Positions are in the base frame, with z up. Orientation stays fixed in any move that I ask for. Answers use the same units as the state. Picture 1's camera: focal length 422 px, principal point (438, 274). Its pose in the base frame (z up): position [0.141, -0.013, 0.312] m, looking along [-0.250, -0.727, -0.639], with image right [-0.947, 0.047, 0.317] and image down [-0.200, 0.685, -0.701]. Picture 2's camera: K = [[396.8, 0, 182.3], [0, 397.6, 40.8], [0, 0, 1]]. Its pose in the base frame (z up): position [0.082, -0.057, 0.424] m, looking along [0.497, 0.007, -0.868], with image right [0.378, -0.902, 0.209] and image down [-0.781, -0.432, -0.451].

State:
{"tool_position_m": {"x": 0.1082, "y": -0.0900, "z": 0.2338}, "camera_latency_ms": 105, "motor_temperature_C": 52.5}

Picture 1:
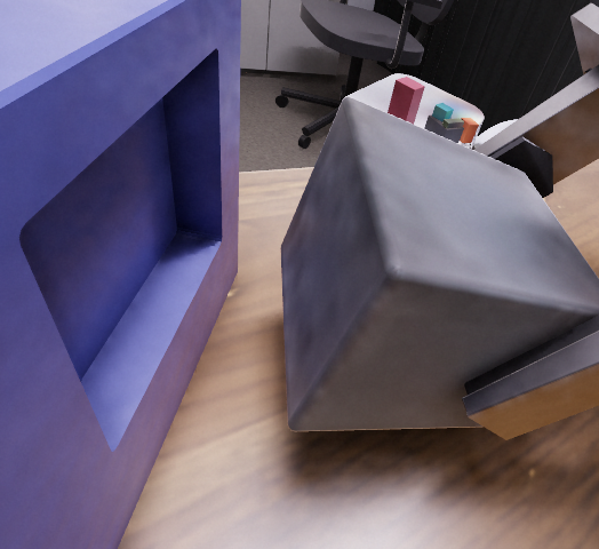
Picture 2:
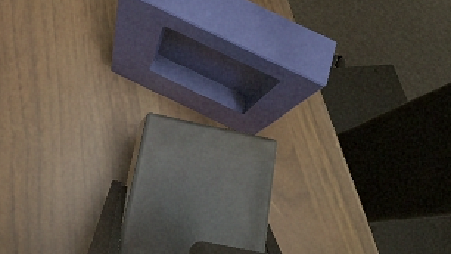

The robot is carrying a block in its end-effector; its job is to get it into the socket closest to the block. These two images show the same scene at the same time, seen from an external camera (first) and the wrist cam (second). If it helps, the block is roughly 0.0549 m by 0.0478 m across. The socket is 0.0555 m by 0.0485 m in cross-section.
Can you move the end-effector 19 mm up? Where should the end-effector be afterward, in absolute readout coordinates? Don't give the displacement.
{"x": 0.1082, "y": -0.0900, "z": 0.2528}
